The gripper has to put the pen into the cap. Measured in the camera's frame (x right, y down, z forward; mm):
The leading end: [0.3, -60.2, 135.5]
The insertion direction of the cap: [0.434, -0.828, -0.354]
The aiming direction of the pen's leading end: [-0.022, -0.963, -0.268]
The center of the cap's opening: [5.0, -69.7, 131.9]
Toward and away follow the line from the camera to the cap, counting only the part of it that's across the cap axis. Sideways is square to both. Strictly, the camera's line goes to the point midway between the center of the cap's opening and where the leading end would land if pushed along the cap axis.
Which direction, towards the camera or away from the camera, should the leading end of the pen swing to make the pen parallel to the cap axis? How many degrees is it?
Towards, 9 degrees
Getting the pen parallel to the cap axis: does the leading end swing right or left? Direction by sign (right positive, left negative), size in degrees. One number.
27
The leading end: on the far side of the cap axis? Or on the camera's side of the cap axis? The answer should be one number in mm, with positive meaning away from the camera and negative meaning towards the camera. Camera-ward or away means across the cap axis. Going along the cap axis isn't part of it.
0
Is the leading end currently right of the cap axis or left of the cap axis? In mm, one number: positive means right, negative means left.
0
